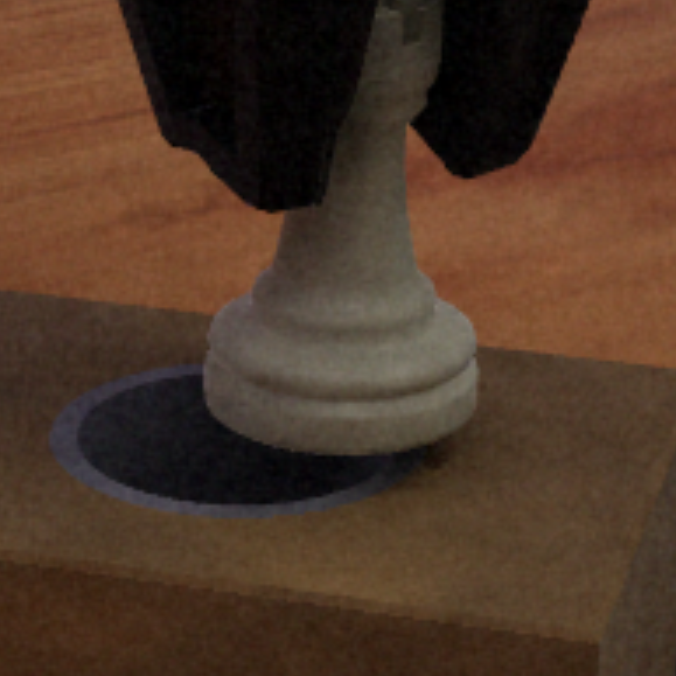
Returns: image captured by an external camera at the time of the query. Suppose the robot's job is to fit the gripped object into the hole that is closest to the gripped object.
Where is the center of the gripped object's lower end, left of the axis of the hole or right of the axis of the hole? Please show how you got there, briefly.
Bottom at (340, 402), hole at (238, 435)
Gap along the axis ≈ 2.5 mm
Pushed straight in, it lands at (339, 436)
Its miss has a component of 100.9 px right
Scale that way ≈ 15.09 px/mm
Offset = 100.9 / 15.09 = 6.7 mm
=> Right
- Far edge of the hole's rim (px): (241, 371)
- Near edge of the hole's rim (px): (234, 505)
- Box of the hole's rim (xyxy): [76, 372, 398, 505]
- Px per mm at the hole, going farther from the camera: 6.2
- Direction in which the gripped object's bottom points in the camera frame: [-0.02, 0.87, 0.49]
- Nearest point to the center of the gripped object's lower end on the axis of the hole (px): (238, 400)
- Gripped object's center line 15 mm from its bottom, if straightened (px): (346, 183)
